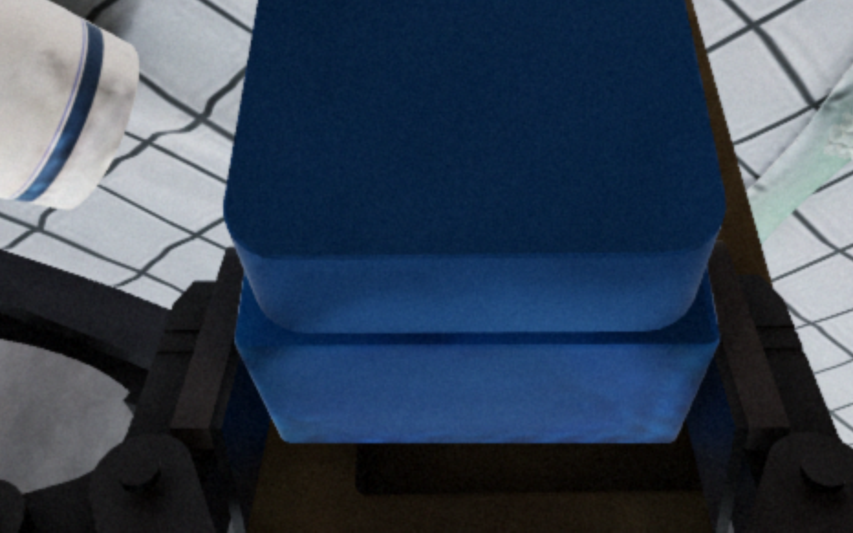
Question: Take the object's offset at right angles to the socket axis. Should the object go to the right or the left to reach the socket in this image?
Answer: The right
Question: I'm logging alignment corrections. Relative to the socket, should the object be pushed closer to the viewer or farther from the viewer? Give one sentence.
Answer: It should be pushed farther from the viewer.
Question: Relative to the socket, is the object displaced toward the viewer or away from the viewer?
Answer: Toward the viewer
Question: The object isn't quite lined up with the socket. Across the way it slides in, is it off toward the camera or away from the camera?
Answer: toward
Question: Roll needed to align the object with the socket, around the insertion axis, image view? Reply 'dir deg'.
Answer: ccw 2
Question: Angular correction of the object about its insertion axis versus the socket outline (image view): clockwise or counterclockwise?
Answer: counterclockwise
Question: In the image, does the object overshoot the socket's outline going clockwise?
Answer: Yes.
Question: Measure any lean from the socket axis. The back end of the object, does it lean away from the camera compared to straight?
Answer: No
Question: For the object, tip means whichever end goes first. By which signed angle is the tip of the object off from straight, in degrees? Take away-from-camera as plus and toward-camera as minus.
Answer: +3°
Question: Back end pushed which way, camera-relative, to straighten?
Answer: Away from the camera.
